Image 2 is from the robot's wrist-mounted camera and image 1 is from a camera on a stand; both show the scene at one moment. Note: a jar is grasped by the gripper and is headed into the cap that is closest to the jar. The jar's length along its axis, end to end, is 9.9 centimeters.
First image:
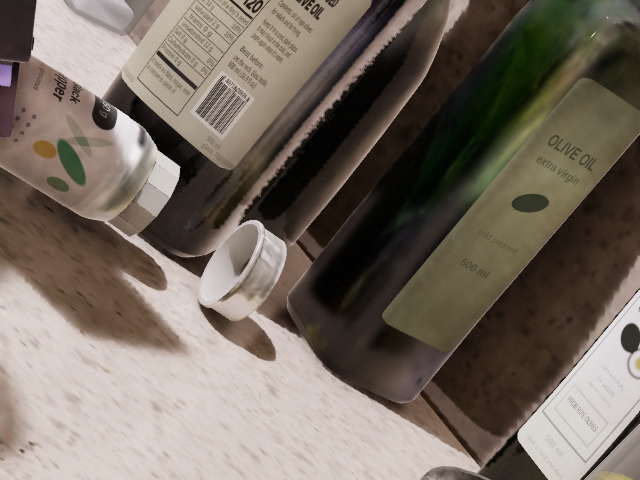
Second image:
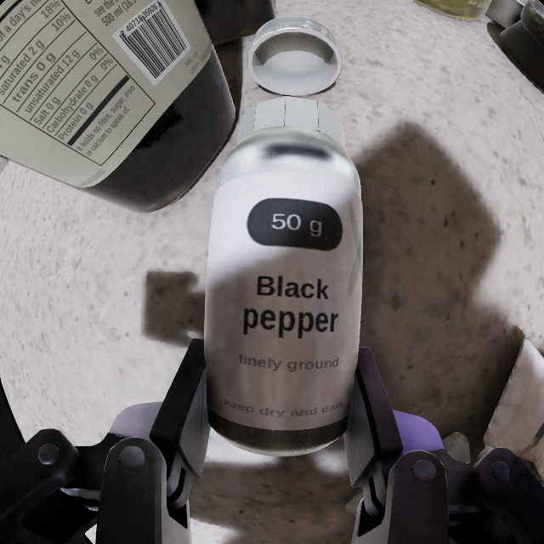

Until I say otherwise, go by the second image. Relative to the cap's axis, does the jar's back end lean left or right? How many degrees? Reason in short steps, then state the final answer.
Leading end at (291, 132)
50 mm back along its center line: (285, 274)
If it were straight, that would be at (290, 274)
The difference has a component of 4.4 px left
At about 3.45 px/mm, that's 4.4 / 3.45 = 1.3 mm
Its back end leans asin(1.3 / 50) = 1° that way, so its leading end points right
So: left, 1 deg
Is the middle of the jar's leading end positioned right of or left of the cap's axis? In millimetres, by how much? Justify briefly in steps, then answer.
Leading end at (291, 132), cap at (294, 64)
Gap along the axis ≈ 44.2 mm
Pushed straight in, it lands at (290, 61)
Its miss has a component of 4.3 px left
Scale that way ≈ 2.26 px/mm
Offset = 4.3 / 2.26 = 1.9 mm
So: left, 1.9 mm
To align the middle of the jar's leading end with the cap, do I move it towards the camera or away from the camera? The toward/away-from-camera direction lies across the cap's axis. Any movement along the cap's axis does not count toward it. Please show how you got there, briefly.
The second image: leading end at (291, 132), cap at (294, 64)
The first image: leading end at (151, 199), cap at (229, 262)
Let g be the gap along the axis, d the offset away from the second image's camera, and s the offset to the right in the second image
s ≈ -1.9 mm
In the second image it looks 24.6 mm out along the axis: 0.6 g + 0.8 d + 0.01 s = 24.6
In the first image it looks 41.4 mm out along the axis: 0.93 g + 0.12 d - 0.35 s = 41.4
Solving: g = 44.1 mm, d = -2.3 mm
So: away
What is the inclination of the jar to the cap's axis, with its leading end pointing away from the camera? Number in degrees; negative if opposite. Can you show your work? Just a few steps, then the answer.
If it were straight, the jar would be seen about 51° from end-on
It's seen about 51° from end-on
Its back end leans 51 - 51 = 0°
So: 0
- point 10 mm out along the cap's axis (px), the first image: (211, 249)
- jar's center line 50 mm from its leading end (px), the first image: (56, 131)
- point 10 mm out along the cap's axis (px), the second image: (295, 77)
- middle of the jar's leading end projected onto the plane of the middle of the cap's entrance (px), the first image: (232, 256)
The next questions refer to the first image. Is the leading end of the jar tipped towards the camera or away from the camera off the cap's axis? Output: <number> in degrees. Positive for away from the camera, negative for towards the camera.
-1
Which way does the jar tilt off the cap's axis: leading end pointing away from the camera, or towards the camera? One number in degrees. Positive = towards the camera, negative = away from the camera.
1
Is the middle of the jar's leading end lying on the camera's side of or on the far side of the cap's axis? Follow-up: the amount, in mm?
far side, 1.1 mm
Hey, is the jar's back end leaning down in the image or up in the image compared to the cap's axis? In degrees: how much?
up, 1 deg
